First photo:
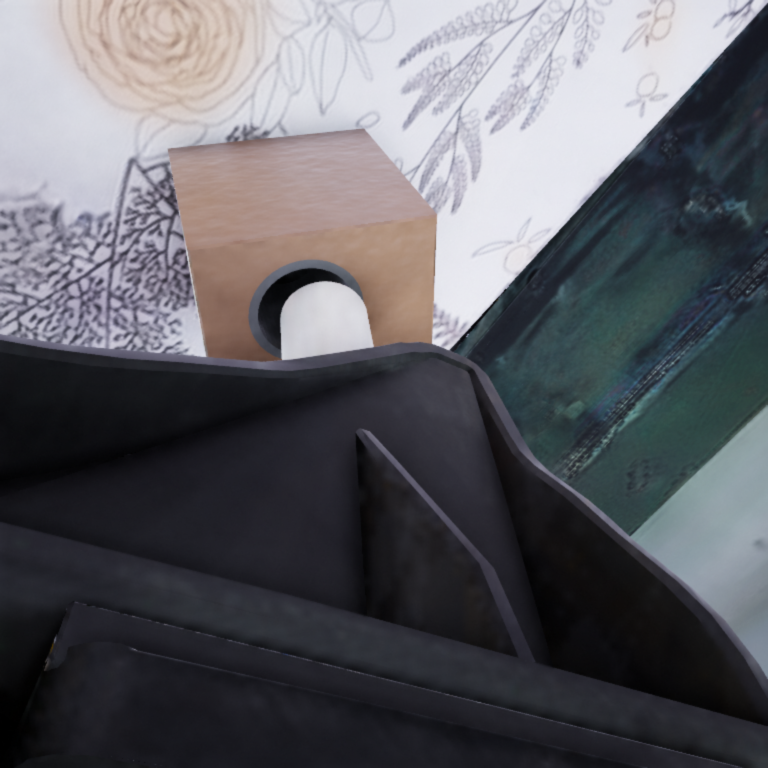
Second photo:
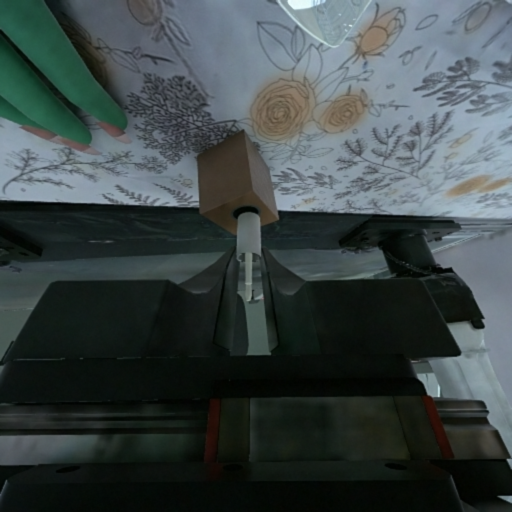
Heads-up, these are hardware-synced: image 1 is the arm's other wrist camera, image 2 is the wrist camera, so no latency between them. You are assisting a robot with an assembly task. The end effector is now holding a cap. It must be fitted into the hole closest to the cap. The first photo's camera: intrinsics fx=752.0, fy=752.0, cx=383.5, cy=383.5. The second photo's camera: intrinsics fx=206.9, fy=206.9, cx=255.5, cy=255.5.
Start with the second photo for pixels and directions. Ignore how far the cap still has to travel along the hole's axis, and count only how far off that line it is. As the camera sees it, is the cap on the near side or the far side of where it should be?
the far side

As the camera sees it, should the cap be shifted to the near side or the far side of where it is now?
the near side

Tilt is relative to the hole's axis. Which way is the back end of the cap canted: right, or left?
It's canted left.

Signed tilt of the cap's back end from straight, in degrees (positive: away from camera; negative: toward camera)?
-7°

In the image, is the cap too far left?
No

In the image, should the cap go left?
Yes
